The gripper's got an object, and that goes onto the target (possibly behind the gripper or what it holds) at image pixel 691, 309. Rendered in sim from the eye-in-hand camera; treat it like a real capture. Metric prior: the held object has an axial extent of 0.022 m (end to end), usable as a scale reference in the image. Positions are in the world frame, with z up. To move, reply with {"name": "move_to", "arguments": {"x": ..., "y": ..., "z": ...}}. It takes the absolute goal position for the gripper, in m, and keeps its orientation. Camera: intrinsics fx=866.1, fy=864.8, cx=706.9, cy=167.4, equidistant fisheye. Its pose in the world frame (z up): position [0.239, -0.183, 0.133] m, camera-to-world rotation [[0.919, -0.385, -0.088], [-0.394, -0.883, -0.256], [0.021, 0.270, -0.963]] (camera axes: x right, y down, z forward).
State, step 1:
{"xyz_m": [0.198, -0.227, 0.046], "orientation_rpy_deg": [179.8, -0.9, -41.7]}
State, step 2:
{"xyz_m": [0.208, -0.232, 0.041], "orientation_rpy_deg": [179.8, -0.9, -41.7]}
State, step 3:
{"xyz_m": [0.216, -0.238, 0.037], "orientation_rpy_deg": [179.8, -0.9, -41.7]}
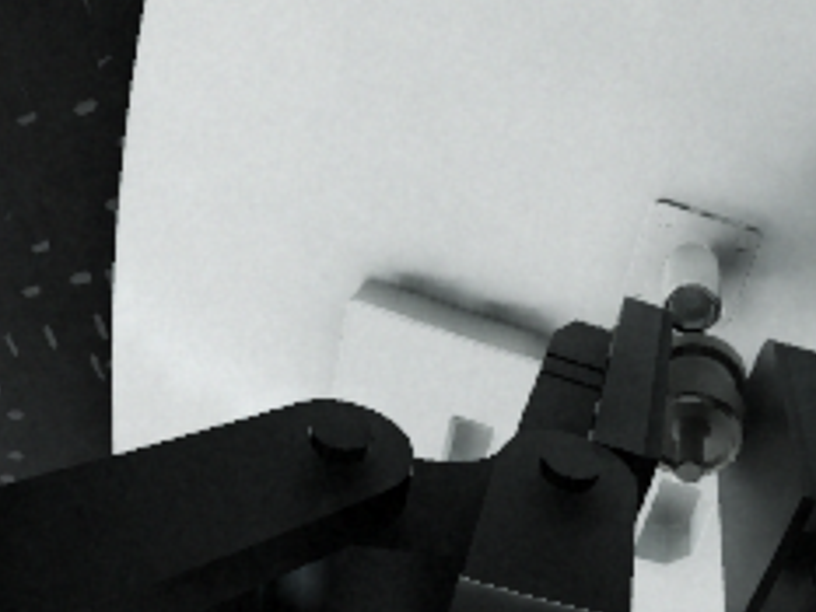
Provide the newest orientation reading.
[179.8, -0.9, -41.7]

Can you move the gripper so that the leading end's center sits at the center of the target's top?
{"name": "move_to", "arguments": {"x": 0.219, "y": -0.229, "z": 0.035}}

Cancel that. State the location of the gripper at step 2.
[0.208, -0.232, 0.041]
